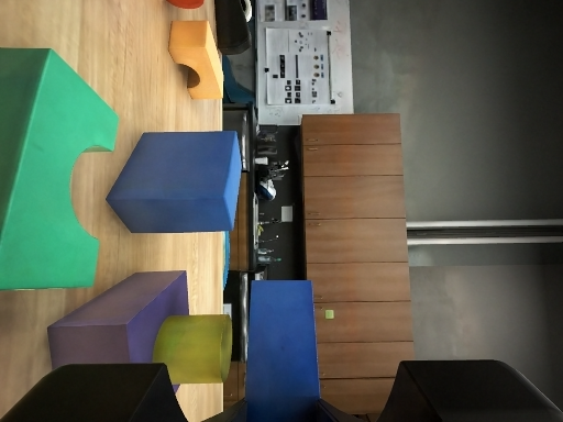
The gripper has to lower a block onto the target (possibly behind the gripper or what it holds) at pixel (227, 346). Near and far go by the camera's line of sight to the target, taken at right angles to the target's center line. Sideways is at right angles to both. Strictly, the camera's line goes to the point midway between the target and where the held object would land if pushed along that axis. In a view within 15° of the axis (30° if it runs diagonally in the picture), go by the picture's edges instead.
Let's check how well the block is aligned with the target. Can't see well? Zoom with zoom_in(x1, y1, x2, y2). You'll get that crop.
zoom_in(160, 182, 400, 422)
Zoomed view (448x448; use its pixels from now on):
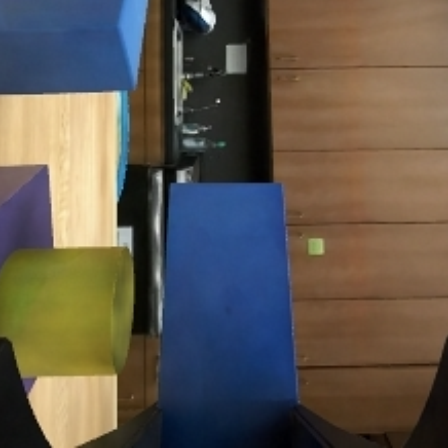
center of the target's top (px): (124, 307)
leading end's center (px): (173, 323)
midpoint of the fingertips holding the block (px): (222, 415)
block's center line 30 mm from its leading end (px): (260, 323)
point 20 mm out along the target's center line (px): (183, 305)
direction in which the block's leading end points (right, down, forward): [-1.00, 0.00, -0.01]
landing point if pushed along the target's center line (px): (126, 325)
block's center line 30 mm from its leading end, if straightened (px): (260, 321)

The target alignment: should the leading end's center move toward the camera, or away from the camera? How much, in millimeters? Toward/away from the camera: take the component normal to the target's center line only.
Can't tell exactly from this view: somewhere between 13.0 mm toward and 2.0 mm away. A closer look or another angle would help.

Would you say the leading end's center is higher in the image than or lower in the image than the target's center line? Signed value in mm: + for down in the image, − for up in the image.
5.4

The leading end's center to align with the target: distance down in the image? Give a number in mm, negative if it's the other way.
-5.4

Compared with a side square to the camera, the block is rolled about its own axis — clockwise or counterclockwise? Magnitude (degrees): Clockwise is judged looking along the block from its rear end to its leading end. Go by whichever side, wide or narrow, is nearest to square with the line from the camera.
clockwise, 3 degrees

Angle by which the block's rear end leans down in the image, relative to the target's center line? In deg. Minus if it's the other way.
1

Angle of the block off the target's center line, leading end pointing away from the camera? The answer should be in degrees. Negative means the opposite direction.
-1
